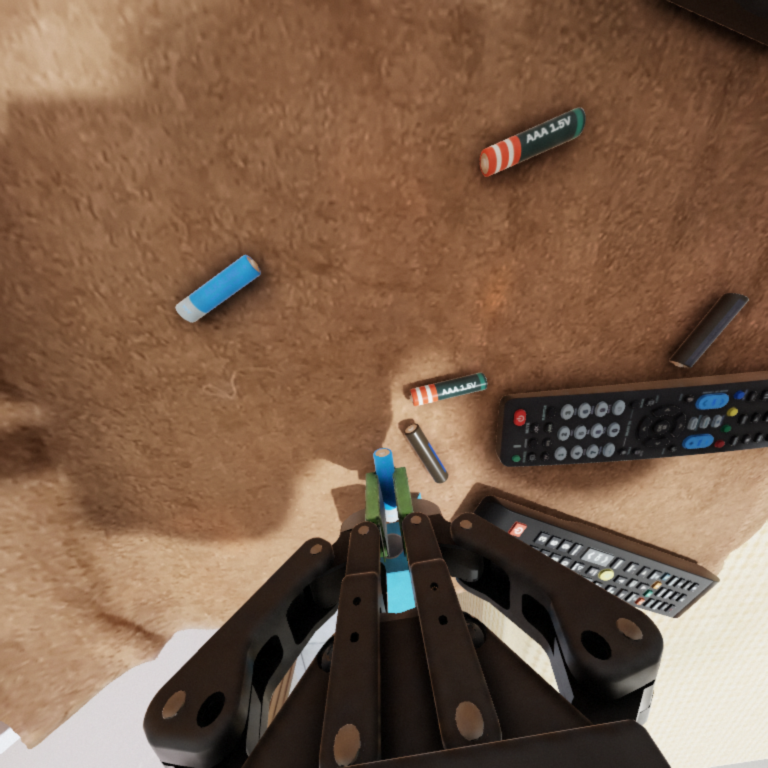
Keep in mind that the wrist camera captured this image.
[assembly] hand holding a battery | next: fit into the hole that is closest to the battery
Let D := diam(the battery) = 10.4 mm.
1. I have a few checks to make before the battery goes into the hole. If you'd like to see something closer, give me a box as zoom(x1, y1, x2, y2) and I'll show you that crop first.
zoom(320, 420, 460, 560)
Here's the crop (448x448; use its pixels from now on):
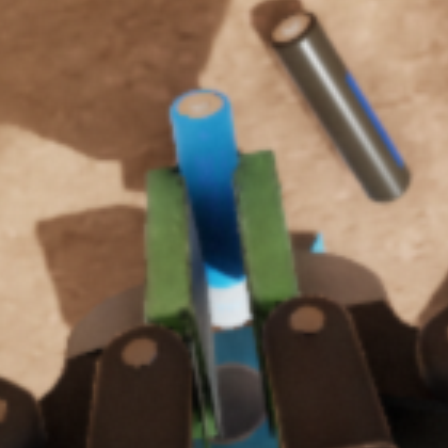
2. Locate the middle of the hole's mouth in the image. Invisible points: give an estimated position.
(228, 401)
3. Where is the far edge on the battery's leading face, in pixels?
(224, 286)
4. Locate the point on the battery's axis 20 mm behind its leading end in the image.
(216, 217)
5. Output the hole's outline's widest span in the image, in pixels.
81
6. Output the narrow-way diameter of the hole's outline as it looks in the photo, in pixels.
70
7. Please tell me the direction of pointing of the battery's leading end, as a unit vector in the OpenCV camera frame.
[0.13, 0.94, 0.30]
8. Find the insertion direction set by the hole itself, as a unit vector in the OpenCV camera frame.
[0.19, 0.92, 0.34]
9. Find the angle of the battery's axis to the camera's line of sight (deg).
46
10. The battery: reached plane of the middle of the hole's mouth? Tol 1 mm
no
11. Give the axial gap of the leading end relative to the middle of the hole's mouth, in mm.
10.8
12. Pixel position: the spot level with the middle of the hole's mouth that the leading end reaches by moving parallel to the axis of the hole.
(240, 350)
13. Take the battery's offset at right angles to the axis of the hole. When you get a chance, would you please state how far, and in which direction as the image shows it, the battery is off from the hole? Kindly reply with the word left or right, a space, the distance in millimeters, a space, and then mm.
right 4.4 mm
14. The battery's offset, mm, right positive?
4.4 mm
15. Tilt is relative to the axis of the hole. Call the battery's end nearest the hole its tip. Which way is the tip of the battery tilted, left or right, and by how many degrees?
Left, 4 degrees
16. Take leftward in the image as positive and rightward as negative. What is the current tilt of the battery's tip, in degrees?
4°
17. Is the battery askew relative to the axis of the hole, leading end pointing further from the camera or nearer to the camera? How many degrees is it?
1° nearer
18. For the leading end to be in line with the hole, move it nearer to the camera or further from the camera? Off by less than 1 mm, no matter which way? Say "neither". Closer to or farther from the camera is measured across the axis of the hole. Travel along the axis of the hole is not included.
nearer
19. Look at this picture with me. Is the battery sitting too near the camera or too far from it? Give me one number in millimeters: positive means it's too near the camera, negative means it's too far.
-9.8 mm
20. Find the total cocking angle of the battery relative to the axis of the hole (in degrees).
4
